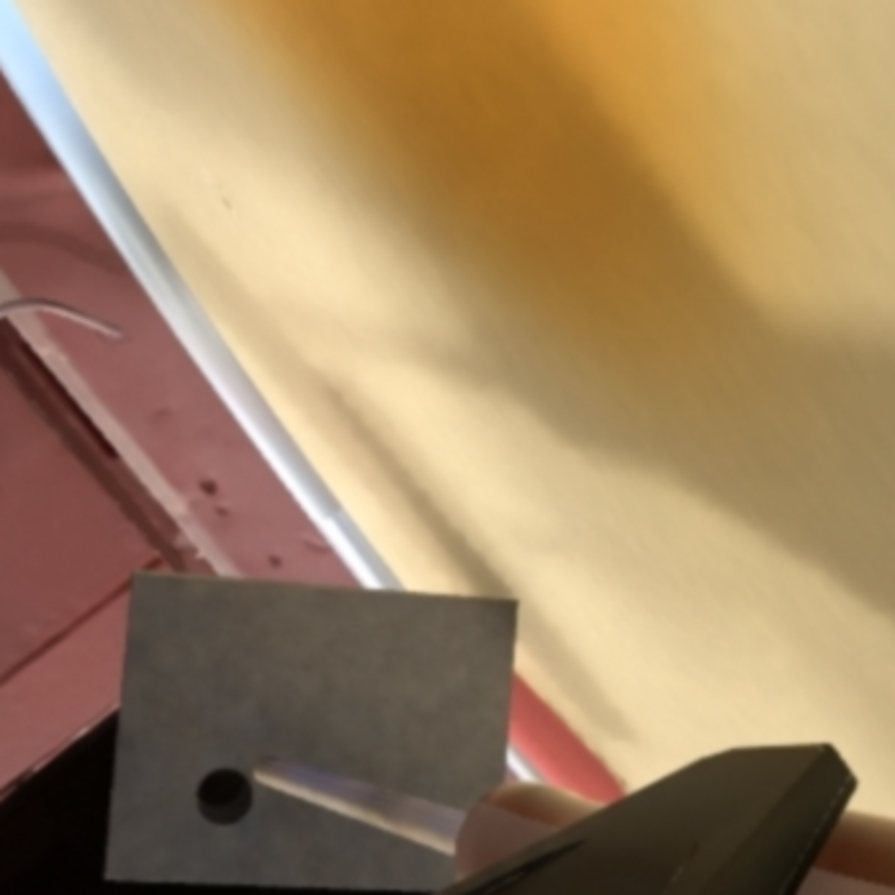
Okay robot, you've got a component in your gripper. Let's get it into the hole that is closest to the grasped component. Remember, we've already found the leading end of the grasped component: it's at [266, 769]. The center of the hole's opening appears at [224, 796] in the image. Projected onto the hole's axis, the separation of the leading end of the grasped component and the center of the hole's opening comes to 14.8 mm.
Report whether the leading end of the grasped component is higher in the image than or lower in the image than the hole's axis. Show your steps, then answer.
Leading end at [266, 769], hole at [224, 796]
Gap along the axis ≈ 14.8 mm
Pushed straight in, it lands at [258, 758]
Its miss has a component of 37.1 px toward the top of the picture
Scale that way ≈ 6.57 px/mm
Offset = 37.1 / 6.57 = 5.6 mm
Final answer: higher

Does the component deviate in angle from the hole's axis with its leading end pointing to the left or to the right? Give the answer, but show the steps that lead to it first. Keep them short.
Leading end at [266, 769]
50 mm back along its center line: [409, 817]
If it were straight, that would be at [303, 820]
The difference has a component of 107.8 px to the right
At about 8.84 px/mm, that's 107.8 / 8.84 = 12.2 mm
Its back end leans asin(12.2 / 50) = 14° that way, so its leading end points to the left
Final answer: left

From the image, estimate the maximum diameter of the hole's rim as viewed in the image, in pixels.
58 px

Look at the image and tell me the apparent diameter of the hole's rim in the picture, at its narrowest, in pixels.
55 px

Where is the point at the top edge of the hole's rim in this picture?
[224, 768]

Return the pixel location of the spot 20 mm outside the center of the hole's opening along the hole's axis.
[232, 815]

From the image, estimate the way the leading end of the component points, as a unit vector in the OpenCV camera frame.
[-0.45, 0.04, 0.89]
